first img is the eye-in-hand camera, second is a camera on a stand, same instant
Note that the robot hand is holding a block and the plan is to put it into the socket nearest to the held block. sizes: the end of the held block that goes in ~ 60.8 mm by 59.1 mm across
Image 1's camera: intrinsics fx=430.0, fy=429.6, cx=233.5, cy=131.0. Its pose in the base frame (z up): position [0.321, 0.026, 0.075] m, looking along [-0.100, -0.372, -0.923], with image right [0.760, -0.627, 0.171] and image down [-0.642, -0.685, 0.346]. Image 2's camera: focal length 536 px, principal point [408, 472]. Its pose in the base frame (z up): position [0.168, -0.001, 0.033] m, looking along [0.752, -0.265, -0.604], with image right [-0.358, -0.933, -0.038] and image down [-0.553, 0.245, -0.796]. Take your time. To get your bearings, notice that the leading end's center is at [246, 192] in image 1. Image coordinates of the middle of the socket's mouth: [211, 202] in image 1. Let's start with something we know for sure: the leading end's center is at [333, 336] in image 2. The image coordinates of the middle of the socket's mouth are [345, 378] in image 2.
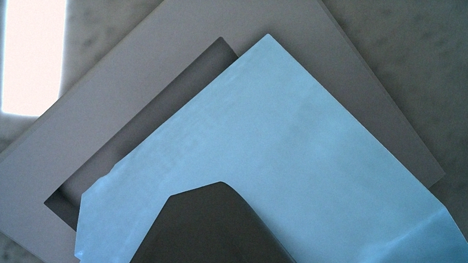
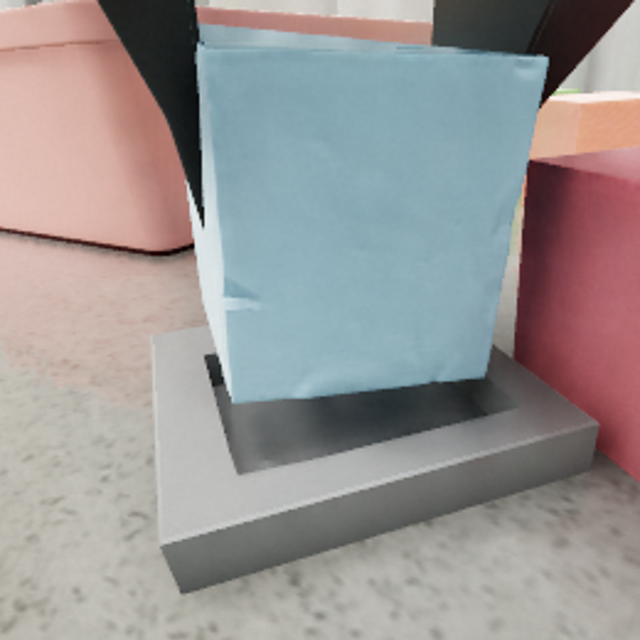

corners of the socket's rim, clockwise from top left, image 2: [203, 355], [415, 315], [521, 407], [232, 480]
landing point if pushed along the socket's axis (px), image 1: [240, 180]
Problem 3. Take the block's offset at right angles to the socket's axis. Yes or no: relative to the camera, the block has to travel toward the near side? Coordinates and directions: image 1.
No
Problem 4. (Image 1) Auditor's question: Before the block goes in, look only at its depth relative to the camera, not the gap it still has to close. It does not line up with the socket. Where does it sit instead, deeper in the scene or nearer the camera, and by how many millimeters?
Nearer the camera, 3.8 mm
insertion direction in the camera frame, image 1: [-0.17, -0.35, 0.92]
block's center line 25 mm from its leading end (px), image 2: [333, 237]
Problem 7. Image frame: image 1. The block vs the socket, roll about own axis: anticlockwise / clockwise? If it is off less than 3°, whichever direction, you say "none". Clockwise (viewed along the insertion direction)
none
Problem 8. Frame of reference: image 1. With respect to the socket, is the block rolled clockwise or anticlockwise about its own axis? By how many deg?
1° clockwise
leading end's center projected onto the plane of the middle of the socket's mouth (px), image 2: [336, 362]
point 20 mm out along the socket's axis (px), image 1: [222, 244]
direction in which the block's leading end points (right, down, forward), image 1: [-0.19, -0.46, 0.87]
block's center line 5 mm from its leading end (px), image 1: [250, 204]
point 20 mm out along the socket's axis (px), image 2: [336, 302]
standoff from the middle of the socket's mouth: 7.5 mm
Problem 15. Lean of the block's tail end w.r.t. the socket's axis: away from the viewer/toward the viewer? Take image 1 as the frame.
away
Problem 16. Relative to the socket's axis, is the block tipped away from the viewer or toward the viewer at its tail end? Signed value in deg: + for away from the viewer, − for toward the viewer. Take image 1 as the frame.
7
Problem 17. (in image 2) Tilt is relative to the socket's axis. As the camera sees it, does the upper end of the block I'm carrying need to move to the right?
No
